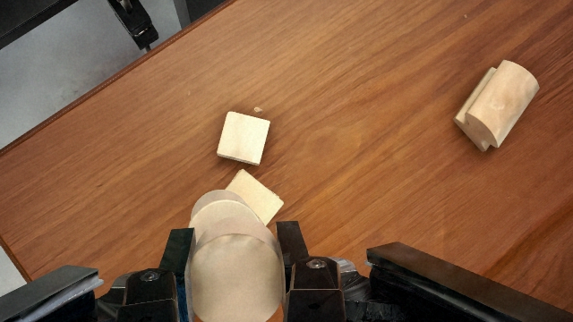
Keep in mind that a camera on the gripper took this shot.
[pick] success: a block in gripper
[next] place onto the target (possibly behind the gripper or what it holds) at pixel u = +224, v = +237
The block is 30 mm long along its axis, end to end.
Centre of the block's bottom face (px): (237, 258)
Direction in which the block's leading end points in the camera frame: [-0.08, -0.07, 0.99]
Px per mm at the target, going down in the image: 2.7
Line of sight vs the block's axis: 14°
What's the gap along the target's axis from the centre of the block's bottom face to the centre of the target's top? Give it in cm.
Can't tell exactly from nearly end-on: probably 1.20 to 3.50 cm. A look from the side would help.
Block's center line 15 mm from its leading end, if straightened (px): (237, 261)
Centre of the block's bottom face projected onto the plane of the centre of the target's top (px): (237, 253)
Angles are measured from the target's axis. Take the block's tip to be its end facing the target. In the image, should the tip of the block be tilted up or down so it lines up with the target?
down
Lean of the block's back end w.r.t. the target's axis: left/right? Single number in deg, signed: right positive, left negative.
-1
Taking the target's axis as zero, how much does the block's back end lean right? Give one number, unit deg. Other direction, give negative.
-1
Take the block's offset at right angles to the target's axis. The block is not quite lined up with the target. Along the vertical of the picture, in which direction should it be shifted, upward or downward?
Upward
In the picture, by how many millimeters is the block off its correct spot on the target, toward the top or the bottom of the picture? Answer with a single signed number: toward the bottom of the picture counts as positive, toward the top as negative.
+6.2 mm
